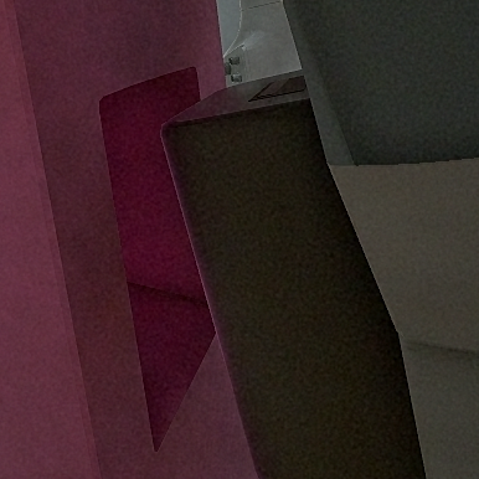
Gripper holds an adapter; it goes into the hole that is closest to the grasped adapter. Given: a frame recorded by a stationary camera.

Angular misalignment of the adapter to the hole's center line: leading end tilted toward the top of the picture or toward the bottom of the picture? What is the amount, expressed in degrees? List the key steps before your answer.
Leading end at (228, 254)
10 mm back along its center line: (317, 258)
If it were straight, that would be at (319, 269)
The difference has a component of 11.0 px toward the top of the picture
At about 8.68 px/mm, that's 11.0 / 8.68 = 1.3 mm
Its rear end leans asin(1.3 / 10) = 7° that way, so its leading end points toward the bottom of the picture
Answer: Down, 7°
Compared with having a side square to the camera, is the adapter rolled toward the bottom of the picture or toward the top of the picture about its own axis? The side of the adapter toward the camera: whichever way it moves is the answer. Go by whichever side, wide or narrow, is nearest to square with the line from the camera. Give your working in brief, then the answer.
Across its leading end, its midline runs from (187, 105) to (269, 399)
Square to the camera, that would run from (212, 107) to (249, 441)
So it's rolled about 27° toward the bottom of the picture
Answer: Down
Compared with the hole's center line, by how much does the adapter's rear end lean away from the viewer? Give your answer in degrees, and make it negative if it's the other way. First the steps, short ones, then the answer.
Leading end at (228, 254)
10 mm back along its center line: (317, 258)
If it were straight, that would be at (319, 269)
The difference has a component of 0.5 px toward the viewer
At about 1.17 px/mm, that's 0.5 / 1.17 = 0.4 mm
Its rear end leans asin(0.4 / 10) = 2° that way, so its leading end points away from the viewer
Answer: -2
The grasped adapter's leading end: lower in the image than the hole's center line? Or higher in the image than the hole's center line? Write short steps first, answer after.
Leading end at (228, 254), hole at (178, 230)
Gap along the axis ≈ 6.9 mm
Pushed straight in, it lands at (178, 246)
Its miss has a component of 15.9 px toward the bottom of the picture
Scale that way ≈ 6.87 px/mm
Offset = 15.9 / 6.87 = 2.3 mm
Answer: Lower
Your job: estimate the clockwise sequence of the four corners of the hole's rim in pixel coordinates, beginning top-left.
(96, 96), (196, 64), (227, 309), (155, 456)
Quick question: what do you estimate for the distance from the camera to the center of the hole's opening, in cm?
6.5 cm
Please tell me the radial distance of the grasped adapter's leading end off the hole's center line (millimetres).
2.3 mm
